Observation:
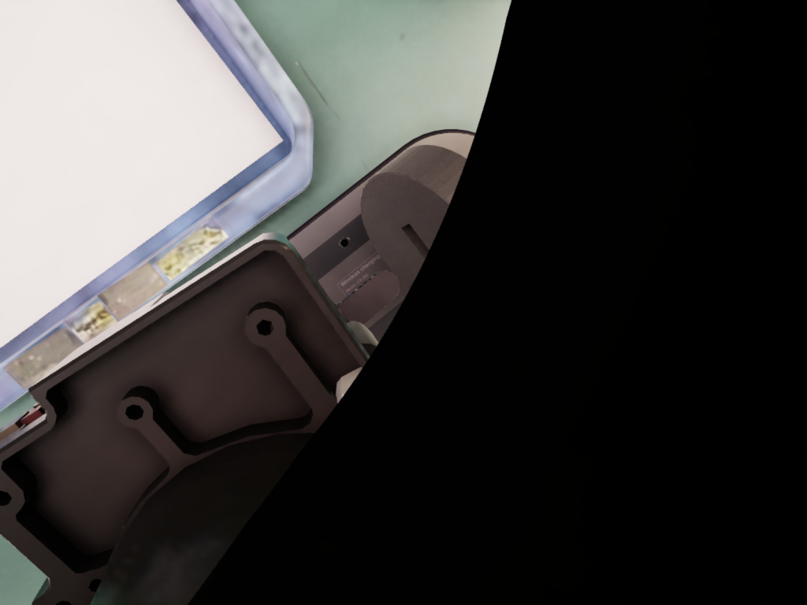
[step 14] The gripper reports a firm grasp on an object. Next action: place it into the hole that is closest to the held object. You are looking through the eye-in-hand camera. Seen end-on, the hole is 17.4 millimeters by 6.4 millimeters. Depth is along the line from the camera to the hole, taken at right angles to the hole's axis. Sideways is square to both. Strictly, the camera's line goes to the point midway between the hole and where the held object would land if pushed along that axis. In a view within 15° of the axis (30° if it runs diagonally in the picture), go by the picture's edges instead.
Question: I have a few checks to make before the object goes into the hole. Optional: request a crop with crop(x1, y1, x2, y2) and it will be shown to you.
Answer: crop(330, 210, 470, 350)
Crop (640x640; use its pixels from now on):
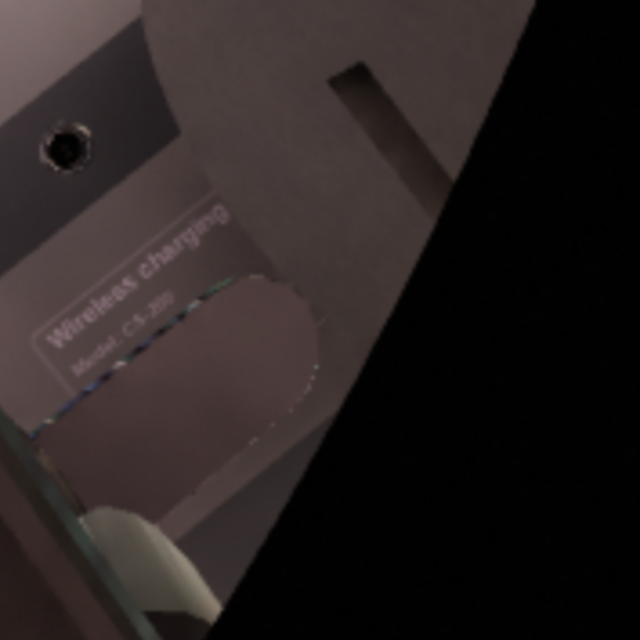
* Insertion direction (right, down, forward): [0.63, -0.63, 0.47]
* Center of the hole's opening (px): (404, 150)
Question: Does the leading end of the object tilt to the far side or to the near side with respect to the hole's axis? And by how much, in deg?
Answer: Near side, 5°
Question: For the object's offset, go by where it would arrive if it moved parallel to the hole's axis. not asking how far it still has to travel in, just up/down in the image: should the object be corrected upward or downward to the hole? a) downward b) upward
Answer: b
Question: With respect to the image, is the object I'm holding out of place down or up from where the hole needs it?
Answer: down
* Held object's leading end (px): (303, 306)
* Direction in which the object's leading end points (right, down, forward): [0.70, -0.60, 0.39]
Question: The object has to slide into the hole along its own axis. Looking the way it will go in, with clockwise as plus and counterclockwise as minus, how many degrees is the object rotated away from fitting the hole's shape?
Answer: +8°
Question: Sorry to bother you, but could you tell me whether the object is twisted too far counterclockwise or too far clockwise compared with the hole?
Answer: Clockwise
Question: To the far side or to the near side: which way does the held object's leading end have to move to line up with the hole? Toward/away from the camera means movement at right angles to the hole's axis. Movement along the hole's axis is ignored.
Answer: Near side
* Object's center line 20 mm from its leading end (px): (131, 448)
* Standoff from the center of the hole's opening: 16.3 mm
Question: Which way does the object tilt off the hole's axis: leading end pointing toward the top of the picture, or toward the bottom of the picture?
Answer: Down
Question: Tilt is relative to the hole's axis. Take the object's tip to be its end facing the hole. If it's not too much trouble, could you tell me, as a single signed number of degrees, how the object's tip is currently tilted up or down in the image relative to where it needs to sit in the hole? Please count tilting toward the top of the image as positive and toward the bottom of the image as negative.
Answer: -4°
